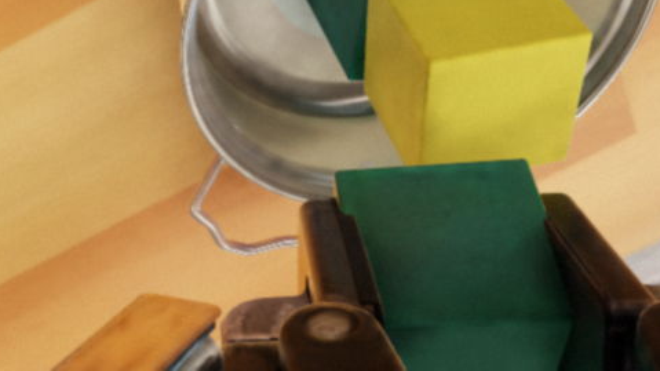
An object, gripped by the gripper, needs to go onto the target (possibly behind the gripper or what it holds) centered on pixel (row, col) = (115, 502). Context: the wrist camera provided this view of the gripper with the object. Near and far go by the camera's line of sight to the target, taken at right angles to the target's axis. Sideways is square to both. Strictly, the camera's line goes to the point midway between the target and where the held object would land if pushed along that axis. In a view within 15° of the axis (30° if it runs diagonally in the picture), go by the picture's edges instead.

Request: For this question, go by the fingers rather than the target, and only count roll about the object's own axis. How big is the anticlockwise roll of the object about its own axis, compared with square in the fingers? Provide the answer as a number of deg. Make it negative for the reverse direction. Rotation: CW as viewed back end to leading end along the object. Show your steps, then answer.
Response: Across its leading end, its midline runs from x=331, y=232 to x=514, y=220
Square in the fingers, that would run from x=331, y=230 to x=514, y=222
So it's rolled about 2° anticlockwise
Final answer: 2
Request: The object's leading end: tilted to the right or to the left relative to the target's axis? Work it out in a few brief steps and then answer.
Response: Leading end at x=423, y=226
20 mm back along its center line: x=448, y=331
If it were straight, that would be at x=474, y=325
The difference has a component of 25.4 px to the left
At about 6.94 px/mm, that's 25.4 / 6.94 = 3.7 mm
Its back end leans asin(3.7 / 20) = 11° that way, so its leading end points to the right
Final answer: right
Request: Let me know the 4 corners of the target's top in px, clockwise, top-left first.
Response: x=428, y=63, x=596, y=32, x=568, y=161, x=416, y=192
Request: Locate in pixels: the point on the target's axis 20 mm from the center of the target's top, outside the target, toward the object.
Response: x=556, y=195
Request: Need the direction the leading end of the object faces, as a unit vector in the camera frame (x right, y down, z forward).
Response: [-0.04, -0.65, 0.76]
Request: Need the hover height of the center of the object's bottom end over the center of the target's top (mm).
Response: 17.9
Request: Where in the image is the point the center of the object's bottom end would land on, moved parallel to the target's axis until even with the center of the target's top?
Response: x=384, y=152
